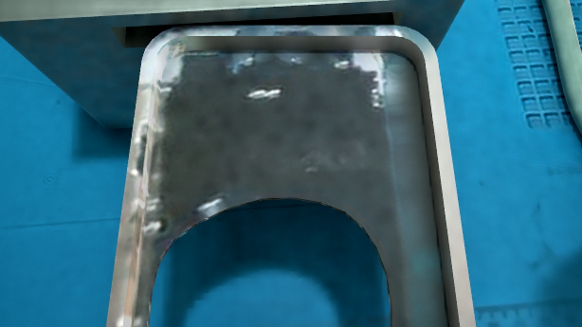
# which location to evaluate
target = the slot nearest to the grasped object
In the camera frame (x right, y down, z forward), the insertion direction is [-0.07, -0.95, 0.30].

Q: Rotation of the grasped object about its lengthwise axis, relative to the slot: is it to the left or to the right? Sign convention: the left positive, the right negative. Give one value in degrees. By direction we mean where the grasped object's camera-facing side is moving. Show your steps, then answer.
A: Across its leading end, its midline runs from (171, 34) to (408, 34)
Matched to the slot, that would run from (171, 35) to (409, 33)
So it's rolled about 0°
Answer: 0
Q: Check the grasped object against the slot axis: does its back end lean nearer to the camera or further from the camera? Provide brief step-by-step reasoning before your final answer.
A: If it were straight, the grasped object would be seen about 54° from end-on
It's seen about 52° from end-on
Its back end leans 54 - 52 = 2° nearer to the camera, so its leading end points further from the camera
Answer: nearer
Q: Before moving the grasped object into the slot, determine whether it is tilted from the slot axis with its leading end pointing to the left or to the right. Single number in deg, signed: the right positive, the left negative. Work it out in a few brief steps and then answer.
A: Leading end at (290, 34)
50 mm back along its center line: (291, 203)
If it were straight, that would be at (303, 204)
The difference has a component of 12.0 px to the left
At about 4.02 px/mm, that's 12.0 / 4.02 = 3.0 mm
Its back end leans asin(3.0 / 50) = 3° that way, so its leading end points to the right
Answer: 3
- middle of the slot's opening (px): (260, 30)
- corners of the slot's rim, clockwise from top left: (110, 27), (403, 11), (395, 32), (124, 48)
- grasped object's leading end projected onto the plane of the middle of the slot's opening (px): (290, 28)
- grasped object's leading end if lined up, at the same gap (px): (260, 36)
